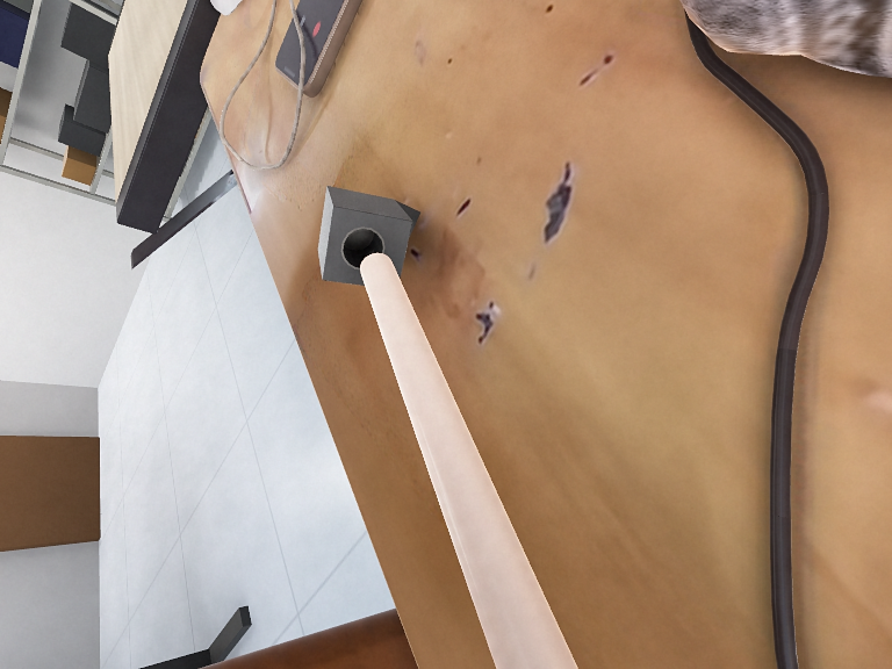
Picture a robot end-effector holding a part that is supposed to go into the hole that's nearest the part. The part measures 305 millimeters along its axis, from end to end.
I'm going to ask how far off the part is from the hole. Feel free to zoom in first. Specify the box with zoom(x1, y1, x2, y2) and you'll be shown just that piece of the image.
zoom(300, 210, 420, 330)
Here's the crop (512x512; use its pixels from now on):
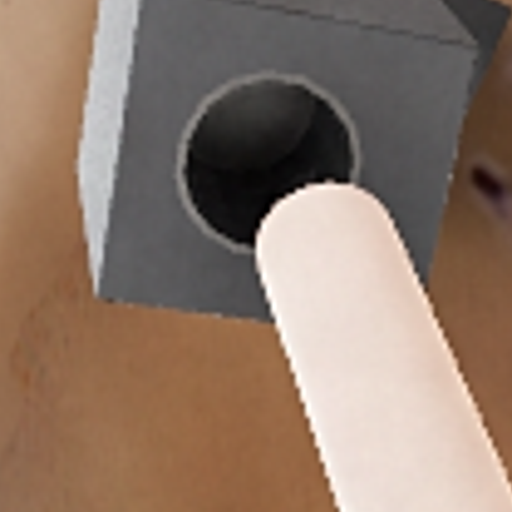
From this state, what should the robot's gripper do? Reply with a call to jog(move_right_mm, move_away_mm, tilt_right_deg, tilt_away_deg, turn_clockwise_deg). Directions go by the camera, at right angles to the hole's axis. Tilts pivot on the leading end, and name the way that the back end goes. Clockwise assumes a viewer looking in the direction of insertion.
jog(-1.6, -2.2, 0, -9, 0)
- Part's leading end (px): (325, 245)
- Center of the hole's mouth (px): (269, 166)
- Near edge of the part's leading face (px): (300, 186)
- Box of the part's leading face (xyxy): [254, 180, 394, 307]
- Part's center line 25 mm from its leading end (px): (401, 421)
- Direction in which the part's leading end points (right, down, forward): [-0.32, -0.58, 0.75]
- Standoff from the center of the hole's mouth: 15.6 mm
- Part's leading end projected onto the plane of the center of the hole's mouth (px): (297, 182)
